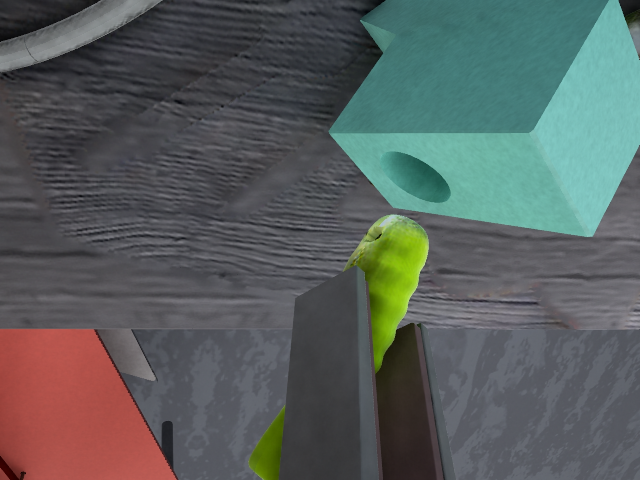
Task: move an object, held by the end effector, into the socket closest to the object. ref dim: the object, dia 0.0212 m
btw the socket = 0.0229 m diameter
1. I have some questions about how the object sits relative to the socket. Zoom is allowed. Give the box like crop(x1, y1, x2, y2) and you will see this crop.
crop(310, 70, 560, 320)
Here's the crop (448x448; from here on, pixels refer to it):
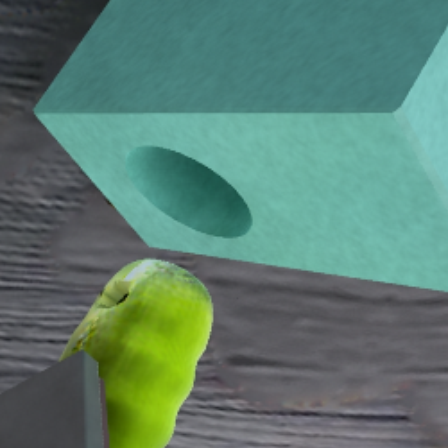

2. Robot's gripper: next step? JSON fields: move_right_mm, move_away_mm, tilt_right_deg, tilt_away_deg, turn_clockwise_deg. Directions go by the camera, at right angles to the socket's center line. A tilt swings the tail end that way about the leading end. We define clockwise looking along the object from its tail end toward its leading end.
{"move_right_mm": -5.3, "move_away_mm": -2.9, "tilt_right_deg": -5, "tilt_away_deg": -1, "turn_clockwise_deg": 0}

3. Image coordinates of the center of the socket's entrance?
x=186, y=193

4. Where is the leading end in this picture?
x=175, y=274

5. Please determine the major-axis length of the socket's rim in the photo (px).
144

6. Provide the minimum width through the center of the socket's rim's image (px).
62

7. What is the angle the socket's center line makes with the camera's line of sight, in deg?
65

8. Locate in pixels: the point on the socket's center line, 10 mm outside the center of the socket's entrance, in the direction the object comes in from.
x=155, y=242

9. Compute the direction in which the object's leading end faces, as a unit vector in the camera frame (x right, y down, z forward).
[0.46, -0.85, 0.25]

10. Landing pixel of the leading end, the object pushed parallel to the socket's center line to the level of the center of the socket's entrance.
x=211, y=217

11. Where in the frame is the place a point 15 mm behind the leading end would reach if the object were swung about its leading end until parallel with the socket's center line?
x=127, y=351
